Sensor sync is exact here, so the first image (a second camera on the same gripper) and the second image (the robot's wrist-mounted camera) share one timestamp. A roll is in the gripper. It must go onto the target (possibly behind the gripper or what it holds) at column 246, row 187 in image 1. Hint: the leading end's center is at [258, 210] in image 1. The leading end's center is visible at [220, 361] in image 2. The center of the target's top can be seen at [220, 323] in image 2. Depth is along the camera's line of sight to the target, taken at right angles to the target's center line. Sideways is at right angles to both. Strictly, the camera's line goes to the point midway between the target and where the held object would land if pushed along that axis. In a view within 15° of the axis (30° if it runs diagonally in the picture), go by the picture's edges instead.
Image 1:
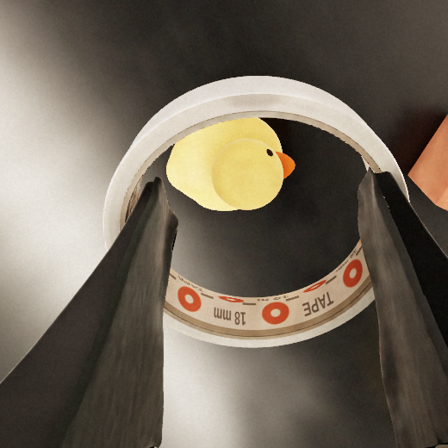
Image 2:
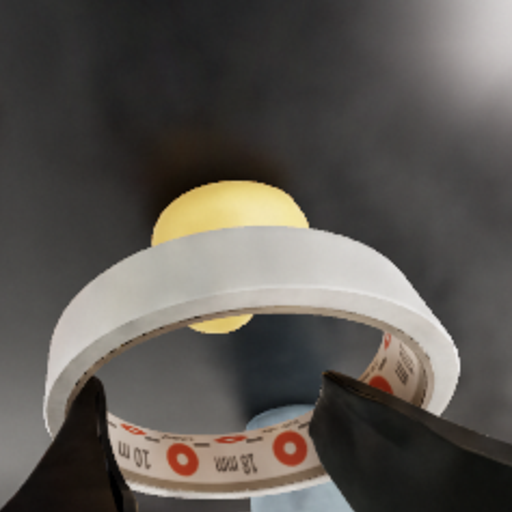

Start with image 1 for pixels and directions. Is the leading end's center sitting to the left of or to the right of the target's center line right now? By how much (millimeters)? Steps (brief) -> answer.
Leading end at [258, 210], target at [246, 187]
Gap along the axis ≈ 14.2 mm
Pushed straight on, it lands at [257, 192]
Its miss has a component of 9.8 px to the right
Scale that way ≈ 2.74 px/mm
Offset = 9.8 / 2.74 = 3.6 mm
So: right, 3.6 mm
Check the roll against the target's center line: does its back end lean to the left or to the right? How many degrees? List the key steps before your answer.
Leading end at [258, 210]
10 mm back along its center line: [259, 227]
If it were straight, that would be at [259, 224]
The difference has a component of 0.6 px to the right
At about 3.23 px/mm, that's 0.6 / 3.23 = 0.2 mm
Its back end leans asin(0.2 / 10) = 1° that way, so its leading end points to the left
So: right, 1°
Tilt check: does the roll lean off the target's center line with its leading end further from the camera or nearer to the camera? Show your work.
If it were straight, the roll would be seen about 27° from end-on
It's seen about 32° from end-on
Its back end leans 32 - 27 = 5° further from the camera, so its leading end points nearer to the camera
So: nearer
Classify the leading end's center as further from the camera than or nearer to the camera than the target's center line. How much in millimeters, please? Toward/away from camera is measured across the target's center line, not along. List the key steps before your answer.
Image 1: leading end at [258, 210], target at [246, 187]
Image 2: leading end at [220, 361], target at [220, 323]
Let g be the gap along the axis, d the offset away from image 1's camera, and s the offset to the right in image 1
s ≈ 3.6 mm
In image 1 it looks 7.7 mm out along the axis: 0.39 g + 0.92 d - 0.03 s = 7.7
In image 2 it looks 9.6 mm out along the axis: 0.83 g - 0.51 d - 0.24 s = 9.6
Solving: g = 14.1 mm, d = 2.5 mm
So: further, 2.5 mm
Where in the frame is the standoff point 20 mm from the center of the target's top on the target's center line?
[247, 212]
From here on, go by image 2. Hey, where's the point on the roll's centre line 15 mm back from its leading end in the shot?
[233, 412]
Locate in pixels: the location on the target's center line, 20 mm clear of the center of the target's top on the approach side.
[235, 386]
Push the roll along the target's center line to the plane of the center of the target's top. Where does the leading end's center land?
[210, 317]
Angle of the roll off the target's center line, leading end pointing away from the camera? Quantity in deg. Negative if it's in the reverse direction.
+6
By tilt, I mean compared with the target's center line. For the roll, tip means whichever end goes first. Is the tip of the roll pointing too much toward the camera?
No
